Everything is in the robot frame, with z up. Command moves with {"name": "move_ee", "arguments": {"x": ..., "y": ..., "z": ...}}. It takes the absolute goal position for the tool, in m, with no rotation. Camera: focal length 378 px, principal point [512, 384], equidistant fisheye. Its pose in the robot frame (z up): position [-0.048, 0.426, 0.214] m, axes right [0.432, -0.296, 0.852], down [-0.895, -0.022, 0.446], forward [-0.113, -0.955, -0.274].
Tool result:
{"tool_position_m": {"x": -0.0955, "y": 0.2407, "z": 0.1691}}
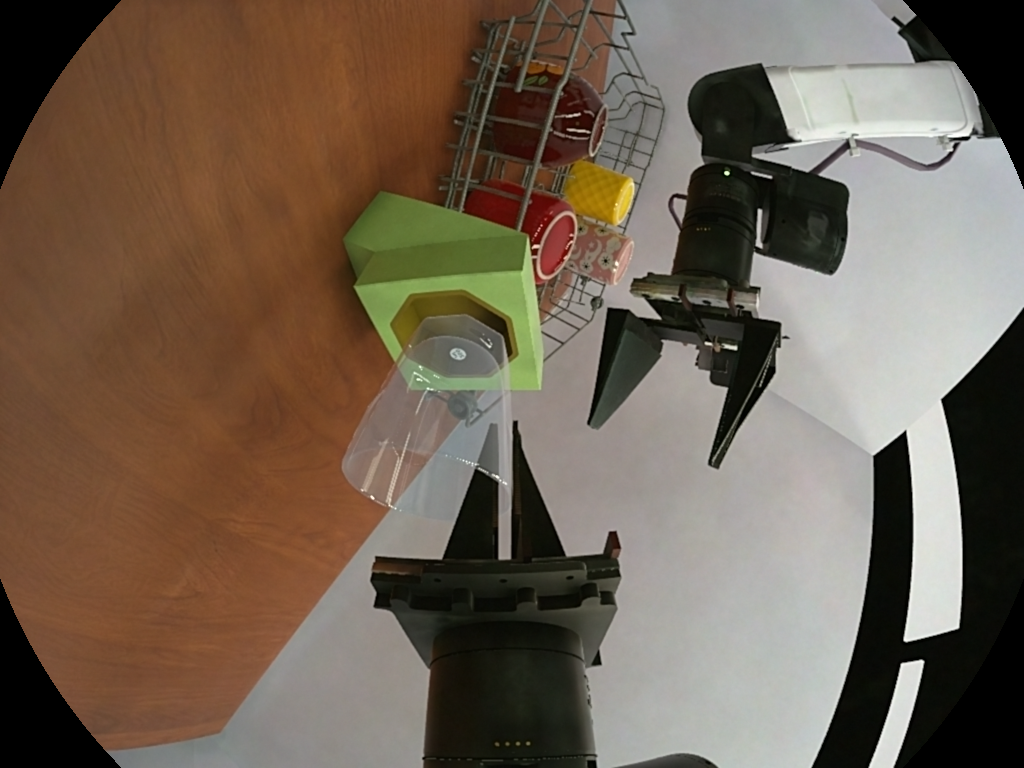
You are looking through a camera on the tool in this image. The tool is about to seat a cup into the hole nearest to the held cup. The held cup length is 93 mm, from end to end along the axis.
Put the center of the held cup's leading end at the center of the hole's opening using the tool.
{"name": "move_ee", "arguments": {"x": -0.0902, "y": 0.2373, "z": 0.1608}}
